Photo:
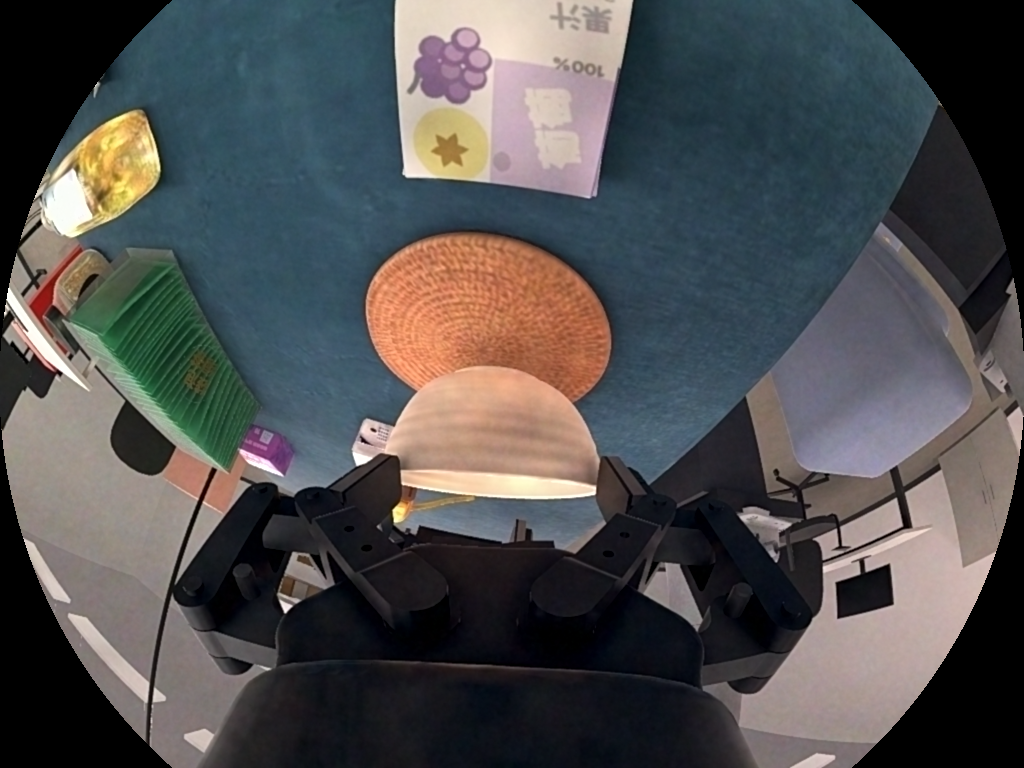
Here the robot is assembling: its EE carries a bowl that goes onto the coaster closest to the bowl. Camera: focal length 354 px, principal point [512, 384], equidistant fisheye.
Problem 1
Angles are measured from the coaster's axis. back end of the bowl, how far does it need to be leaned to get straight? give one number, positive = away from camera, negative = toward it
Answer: -12.8°
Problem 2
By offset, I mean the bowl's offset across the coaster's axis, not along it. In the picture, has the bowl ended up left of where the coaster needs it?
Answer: No
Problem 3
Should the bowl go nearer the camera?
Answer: No
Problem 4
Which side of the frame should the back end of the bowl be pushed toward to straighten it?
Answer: Left
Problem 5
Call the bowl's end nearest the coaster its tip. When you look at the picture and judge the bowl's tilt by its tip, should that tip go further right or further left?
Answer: The tip should go further right.
